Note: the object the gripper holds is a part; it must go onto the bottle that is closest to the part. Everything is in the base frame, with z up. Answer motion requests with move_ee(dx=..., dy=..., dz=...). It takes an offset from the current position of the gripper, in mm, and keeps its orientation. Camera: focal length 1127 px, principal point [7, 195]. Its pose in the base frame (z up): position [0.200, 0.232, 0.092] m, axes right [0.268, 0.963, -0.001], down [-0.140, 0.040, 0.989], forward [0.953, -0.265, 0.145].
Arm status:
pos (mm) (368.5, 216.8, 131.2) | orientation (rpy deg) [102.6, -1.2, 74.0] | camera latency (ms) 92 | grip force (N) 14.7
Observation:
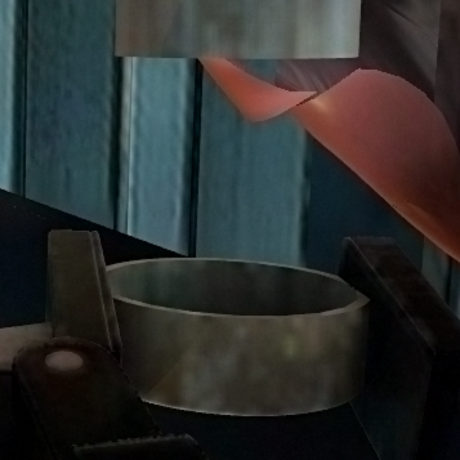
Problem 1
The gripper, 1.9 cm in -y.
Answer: move_ee(dx=0.0, dy=-19.0, dz=0.0)
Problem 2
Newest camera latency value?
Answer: 92 ms
